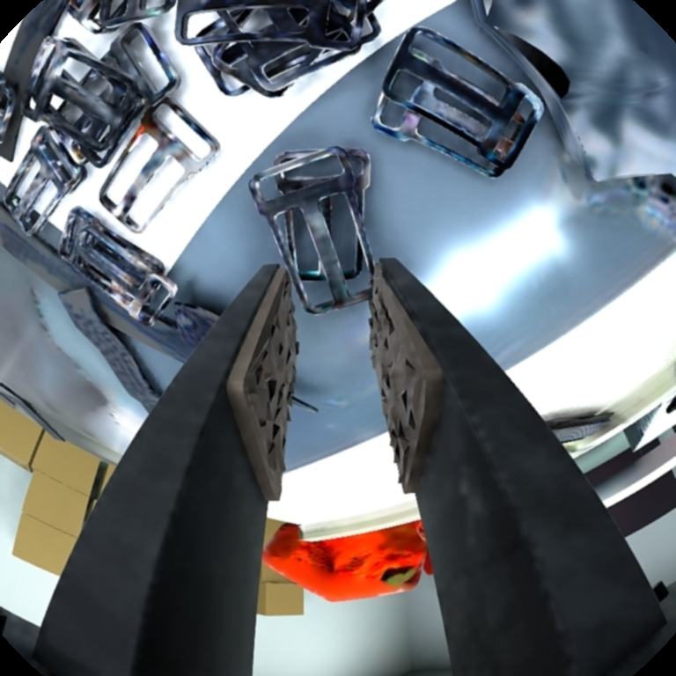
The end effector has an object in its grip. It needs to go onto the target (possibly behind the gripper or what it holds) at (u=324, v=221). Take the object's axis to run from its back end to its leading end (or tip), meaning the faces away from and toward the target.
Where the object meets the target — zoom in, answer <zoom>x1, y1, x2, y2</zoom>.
<zoom>150, 40, 460, 350</zoom>
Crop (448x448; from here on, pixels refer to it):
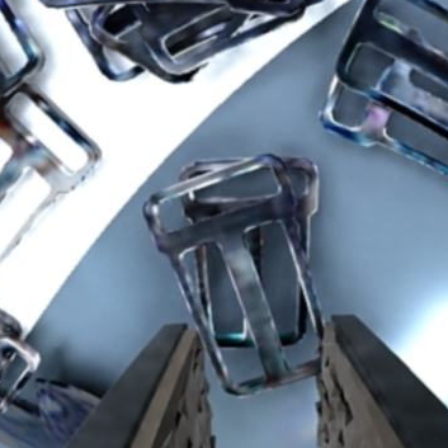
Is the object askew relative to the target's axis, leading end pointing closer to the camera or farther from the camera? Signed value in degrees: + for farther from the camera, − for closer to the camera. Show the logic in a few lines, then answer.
If it were straight, the object would be seen about 25° from end-on
It's seen about 10° from end-on
Its back end leans 25 - 10 = 15° closer to the camera, so its leading end points farther from the camera
Answer: 15
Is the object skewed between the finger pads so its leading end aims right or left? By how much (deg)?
0°
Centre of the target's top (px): (251, 262)
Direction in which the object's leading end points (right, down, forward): [-0.04, -0.49, 0.87]
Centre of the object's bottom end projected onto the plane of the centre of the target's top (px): (247, 263)
